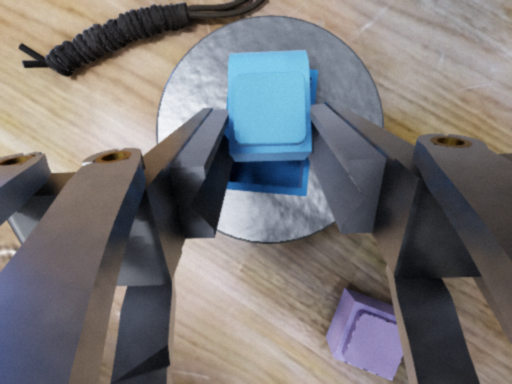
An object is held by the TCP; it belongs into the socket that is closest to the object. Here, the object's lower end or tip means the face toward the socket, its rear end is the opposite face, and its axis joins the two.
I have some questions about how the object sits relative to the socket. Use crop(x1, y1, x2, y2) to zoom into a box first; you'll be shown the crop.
crop(160, 0, 410, 250)
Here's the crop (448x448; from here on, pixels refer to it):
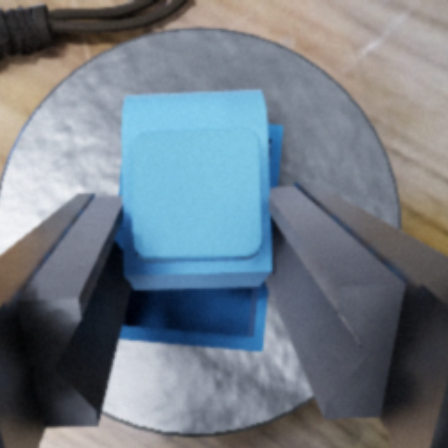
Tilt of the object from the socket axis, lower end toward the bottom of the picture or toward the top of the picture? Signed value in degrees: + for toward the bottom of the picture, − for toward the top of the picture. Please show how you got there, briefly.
Lower end at (194, 195)
20 mm back along its center line: (195, 161)
If it were straight, that would be at (195, 167)
The difference has a component of 5.7 px toward the top of the picture
At about 4.72 px/mm, that's 5.7 / 4.72 = 1.2 mm
Its rear end leans asin(1.2 / 20) = 3° that way, so its lower end points toward the bottom of the picture
Answer: 3
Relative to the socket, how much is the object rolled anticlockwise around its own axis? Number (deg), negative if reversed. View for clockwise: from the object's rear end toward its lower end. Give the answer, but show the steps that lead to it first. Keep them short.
Across its lower end, its midline runs from (132, 197) to (257, 193)
Matched to the socket, that would run from (132, 191) to (256, 200)
So it's rolled about 6° anticlockwise
Answer: 6
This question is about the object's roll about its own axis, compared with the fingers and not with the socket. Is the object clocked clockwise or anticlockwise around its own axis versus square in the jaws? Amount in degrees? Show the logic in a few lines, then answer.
Across its lower end, its midline runs from (132, 197) to (257, 193)
Square in the fingers, that would run from (132, 198) to (256, 192)
So it's rolled about 1° clockwise
Answer: Clockwise, 1°
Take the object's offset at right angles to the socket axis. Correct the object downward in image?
Yes
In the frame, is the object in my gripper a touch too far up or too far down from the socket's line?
up
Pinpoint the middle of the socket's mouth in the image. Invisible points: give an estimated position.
(193, 232)
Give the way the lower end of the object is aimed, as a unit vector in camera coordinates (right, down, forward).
[0.04, 0.05, 1.00]
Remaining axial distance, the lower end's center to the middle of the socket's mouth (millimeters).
Can't tell exactly from nearly end-on: probably 4 to 18 mm. A side view would help.
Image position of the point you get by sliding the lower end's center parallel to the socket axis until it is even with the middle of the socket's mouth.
(194, 203)
